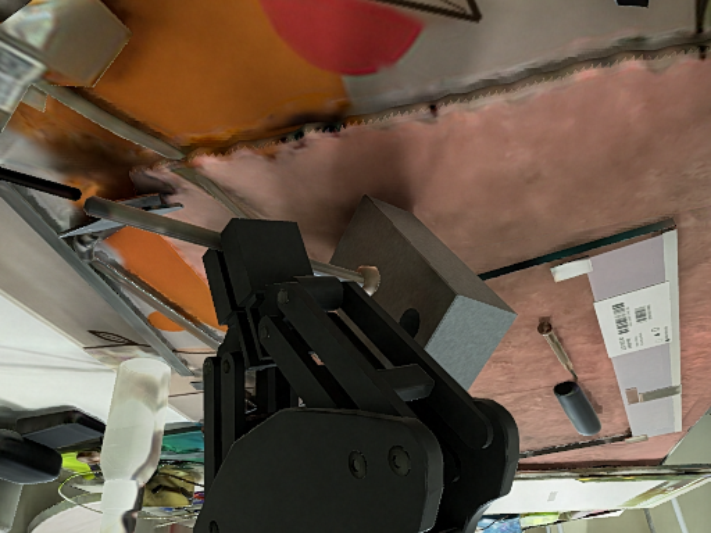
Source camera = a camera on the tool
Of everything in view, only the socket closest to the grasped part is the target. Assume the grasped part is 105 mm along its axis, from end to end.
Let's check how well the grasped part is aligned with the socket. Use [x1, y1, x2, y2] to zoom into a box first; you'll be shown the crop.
[290, 220, 470, 400]
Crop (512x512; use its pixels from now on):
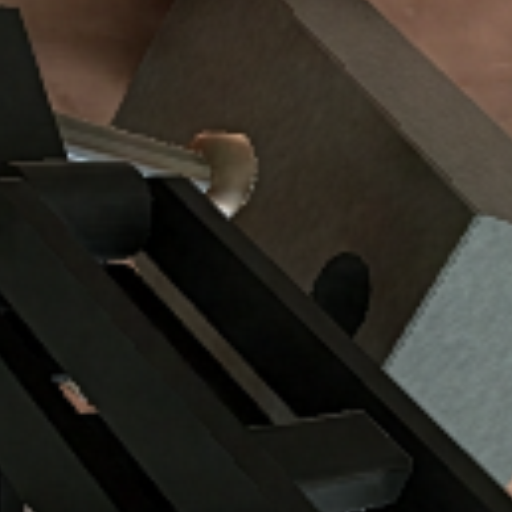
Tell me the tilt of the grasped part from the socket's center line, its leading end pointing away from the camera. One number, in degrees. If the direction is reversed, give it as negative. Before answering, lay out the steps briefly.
Leading end at [235, 180]
10 mm back along its center line: [152, 156]
If it were straight, that would be at [152, 153]
The difference has a component of 1.5 px towards the camera
At about 4.76 px/mm, that's 1.5 / 4.76 = 0.3 mm
Its tail end leans asin(0.3 / 10) = 2° that way, so its leading end points away from the camera
Answer: 2
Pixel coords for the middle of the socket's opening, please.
[338, 300]
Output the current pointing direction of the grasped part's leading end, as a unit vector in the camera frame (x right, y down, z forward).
[0.83, 0.25, 0.51]
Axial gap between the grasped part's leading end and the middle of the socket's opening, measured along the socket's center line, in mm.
16.4 mm
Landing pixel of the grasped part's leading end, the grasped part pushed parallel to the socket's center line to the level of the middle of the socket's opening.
[362, 220]
